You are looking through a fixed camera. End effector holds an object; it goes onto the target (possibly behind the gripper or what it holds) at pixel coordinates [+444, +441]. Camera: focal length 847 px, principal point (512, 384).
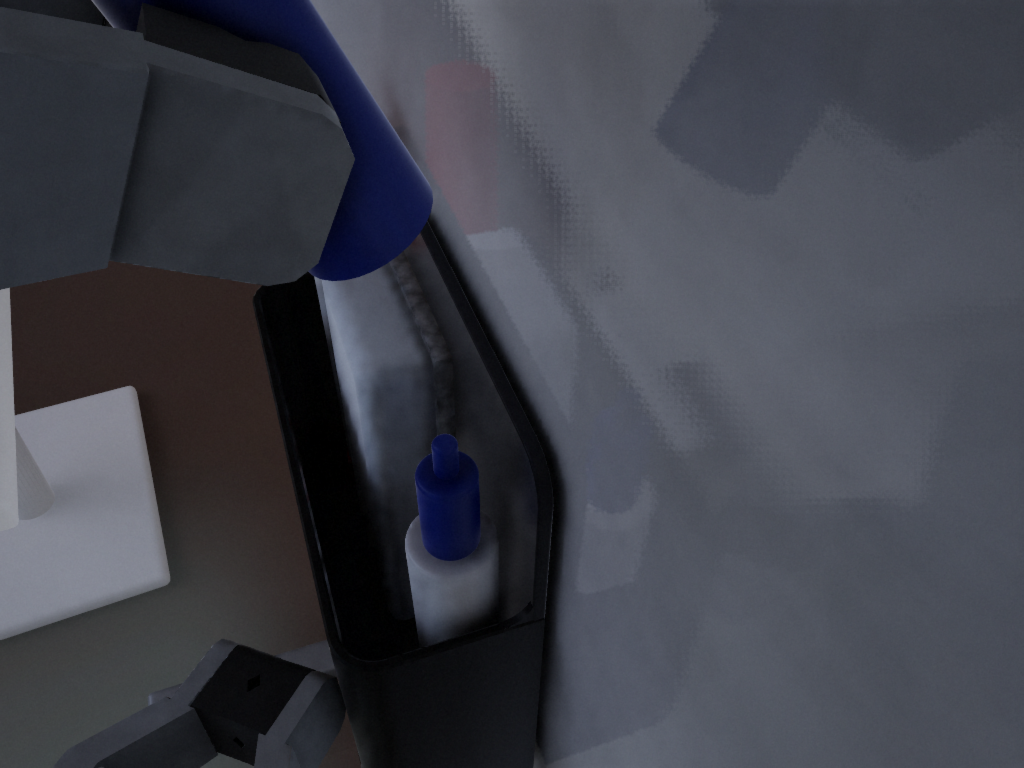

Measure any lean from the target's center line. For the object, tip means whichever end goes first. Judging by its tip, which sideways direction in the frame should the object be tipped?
Left

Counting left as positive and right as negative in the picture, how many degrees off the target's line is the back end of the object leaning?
24°

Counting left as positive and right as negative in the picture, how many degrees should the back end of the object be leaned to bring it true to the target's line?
-24°

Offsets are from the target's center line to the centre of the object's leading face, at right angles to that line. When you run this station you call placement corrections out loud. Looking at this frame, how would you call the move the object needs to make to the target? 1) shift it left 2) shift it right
2

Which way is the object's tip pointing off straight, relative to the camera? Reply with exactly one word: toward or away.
away

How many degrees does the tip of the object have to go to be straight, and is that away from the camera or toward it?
5°, toward the camera
